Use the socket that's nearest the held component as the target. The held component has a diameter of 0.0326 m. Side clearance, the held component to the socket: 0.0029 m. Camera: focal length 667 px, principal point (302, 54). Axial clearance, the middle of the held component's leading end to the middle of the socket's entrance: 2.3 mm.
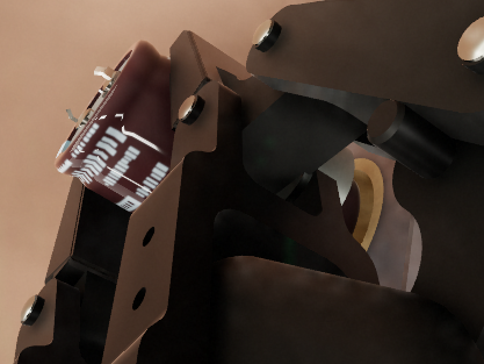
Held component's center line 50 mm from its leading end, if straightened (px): (141, 123)
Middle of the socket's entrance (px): (320, 238)
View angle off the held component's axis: 64°
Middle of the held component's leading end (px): (318, 237)
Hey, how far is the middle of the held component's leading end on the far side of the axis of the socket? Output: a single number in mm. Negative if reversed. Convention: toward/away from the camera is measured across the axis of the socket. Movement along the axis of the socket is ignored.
-3.3
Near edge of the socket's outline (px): (353, 259)
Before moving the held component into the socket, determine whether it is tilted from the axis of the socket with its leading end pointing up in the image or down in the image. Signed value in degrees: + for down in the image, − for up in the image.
-1
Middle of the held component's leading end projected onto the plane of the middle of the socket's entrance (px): (325, 241)
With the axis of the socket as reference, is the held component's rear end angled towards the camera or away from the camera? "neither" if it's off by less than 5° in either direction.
neither
